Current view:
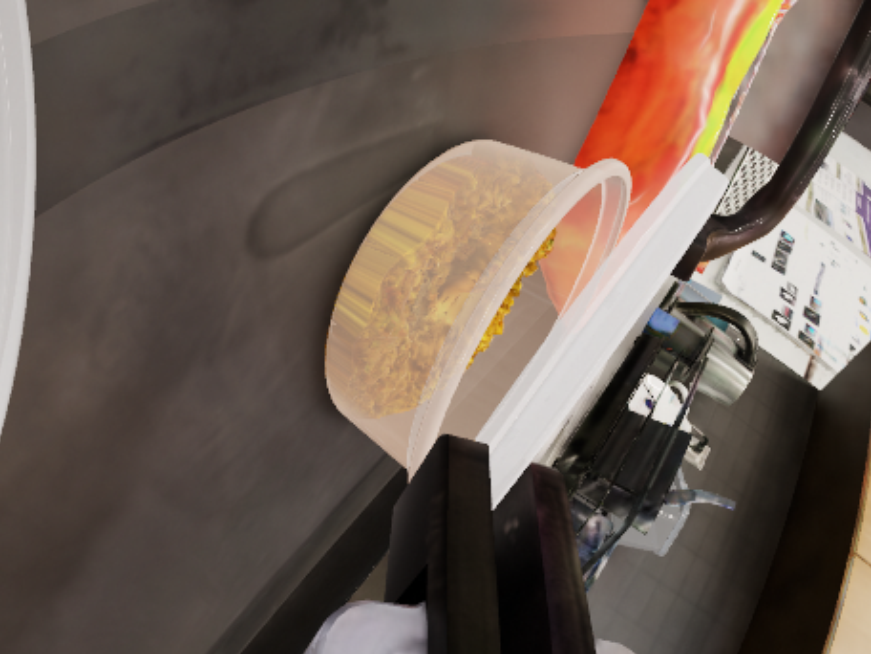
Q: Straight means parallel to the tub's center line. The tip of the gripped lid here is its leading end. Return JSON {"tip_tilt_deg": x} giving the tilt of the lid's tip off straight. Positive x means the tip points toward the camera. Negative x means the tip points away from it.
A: {"tip_tilt_deg": 6}

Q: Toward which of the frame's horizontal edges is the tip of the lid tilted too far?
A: Toward the top edge

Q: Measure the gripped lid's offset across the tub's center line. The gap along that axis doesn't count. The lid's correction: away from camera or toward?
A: Away from the camera.

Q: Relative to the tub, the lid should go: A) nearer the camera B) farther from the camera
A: B
